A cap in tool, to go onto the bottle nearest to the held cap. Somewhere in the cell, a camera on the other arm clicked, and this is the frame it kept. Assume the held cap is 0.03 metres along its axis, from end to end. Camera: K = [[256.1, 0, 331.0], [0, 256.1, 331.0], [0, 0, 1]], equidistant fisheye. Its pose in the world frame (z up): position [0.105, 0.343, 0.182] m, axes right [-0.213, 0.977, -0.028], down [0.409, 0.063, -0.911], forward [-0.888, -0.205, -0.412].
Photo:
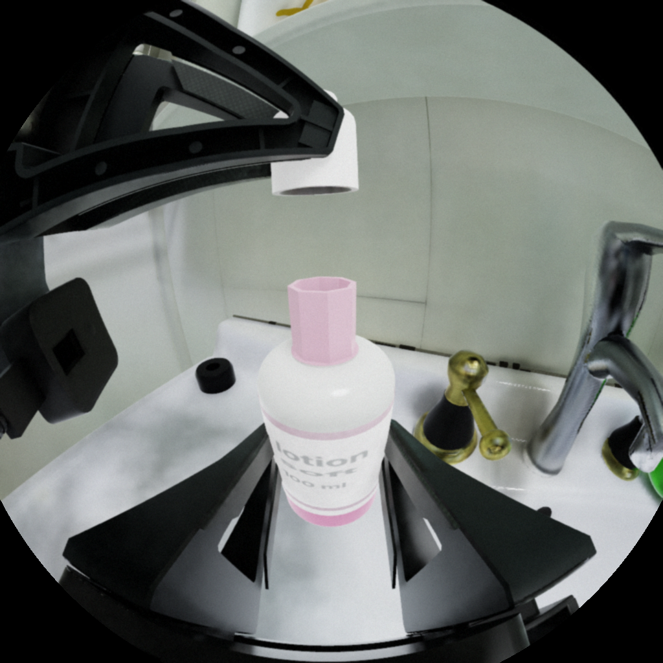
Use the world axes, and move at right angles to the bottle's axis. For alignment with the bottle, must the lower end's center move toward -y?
No
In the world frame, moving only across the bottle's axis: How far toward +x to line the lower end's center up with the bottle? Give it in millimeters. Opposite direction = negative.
6.1
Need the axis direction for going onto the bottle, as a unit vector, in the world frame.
[0.00, 0.00, -1.00]
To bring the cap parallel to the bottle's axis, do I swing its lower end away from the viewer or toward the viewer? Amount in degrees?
Toward, 1 degree
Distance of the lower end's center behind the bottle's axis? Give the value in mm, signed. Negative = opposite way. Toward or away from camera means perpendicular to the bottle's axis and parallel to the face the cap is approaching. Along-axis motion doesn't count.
6.5
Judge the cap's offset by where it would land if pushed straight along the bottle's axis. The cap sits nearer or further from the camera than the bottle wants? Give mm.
Further, 6.5 mm.
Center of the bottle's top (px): x=321, y=283
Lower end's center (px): x=315, y=191
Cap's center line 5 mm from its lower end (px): x=314, y=174
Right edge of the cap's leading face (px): x=358, y=190
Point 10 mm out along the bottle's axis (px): x=320, y=246
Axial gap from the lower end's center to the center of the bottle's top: 25.3 mm
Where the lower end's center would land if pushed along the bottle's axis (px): x=318, y=278
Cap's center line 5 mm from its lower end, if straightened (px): x=314, y=174
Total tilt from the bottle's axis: 1 degree
